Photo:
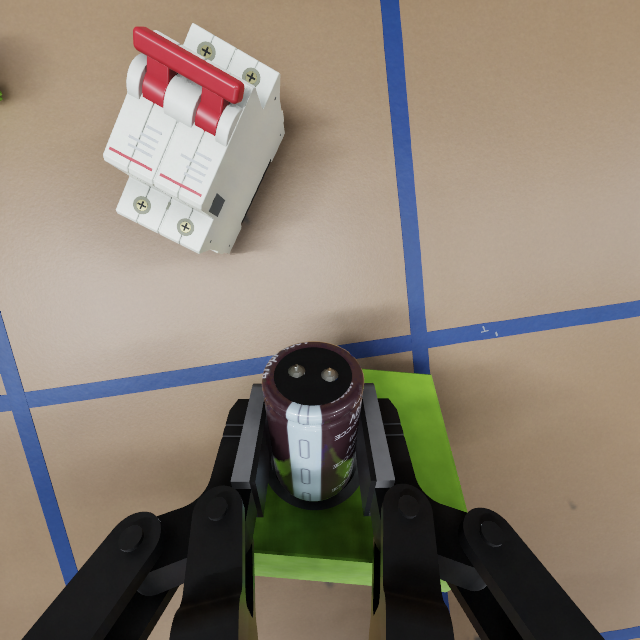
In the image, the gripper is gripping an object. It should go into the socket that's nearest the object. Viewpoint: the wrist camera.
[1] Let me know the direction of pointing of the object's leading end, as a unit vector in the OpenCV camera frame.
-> [-0.01, 0.80, 0.60]
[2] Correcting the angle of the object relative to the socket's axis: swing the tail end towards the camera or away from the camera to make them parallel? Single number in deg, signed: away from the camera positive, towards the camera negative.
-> -4
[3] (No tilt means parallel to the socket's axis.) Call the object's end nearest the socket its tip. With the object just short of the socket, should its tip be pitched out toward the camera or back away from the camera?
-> Back away from the camera
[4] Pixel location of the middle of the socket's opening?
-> (314, 451)
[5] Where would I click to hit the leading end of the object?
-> (314, 461)
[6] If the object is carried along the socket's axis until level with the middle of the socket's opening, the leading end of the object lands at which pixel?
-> (313, 463)
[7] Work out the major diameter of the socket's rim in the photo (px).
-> 88 px
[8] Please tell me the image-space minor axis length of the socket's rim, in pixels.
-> 85 px
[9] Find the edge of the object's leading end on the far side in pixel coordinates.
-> (317, 427)
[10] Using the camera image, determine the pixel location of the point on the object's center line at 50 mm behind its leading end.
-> (313, 373)
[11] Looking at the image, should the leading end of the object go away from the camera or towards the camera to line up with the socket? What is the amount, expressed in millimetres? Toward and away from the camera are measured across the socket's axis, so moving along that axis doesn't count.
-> away, 4.7 mm
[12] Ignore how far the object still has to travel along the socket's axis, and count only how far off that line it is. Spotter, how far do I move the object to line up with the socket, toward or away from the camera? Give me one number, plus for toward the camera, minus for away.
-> -4.7 mm
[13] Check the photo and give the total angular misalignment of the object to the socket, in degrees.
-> 6 deg
